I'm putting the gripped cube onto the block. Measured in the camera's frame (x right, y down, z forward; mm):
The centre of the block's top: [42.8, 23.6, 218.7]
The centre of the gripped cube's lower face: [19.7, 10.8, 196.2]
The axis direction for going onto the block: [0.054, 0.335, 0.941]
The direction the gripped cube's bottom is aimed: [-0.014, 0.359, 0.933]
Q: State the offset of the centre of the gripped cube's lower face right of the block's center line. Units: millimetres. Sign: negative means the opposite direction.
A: -22
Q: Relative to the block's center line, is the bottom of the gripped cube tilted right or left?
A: Left
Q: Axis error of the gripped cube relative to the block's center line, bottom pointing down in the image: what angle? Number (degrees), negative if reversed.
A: 1
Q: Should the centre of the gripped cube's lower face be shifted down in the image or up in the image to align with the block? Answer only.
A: Down
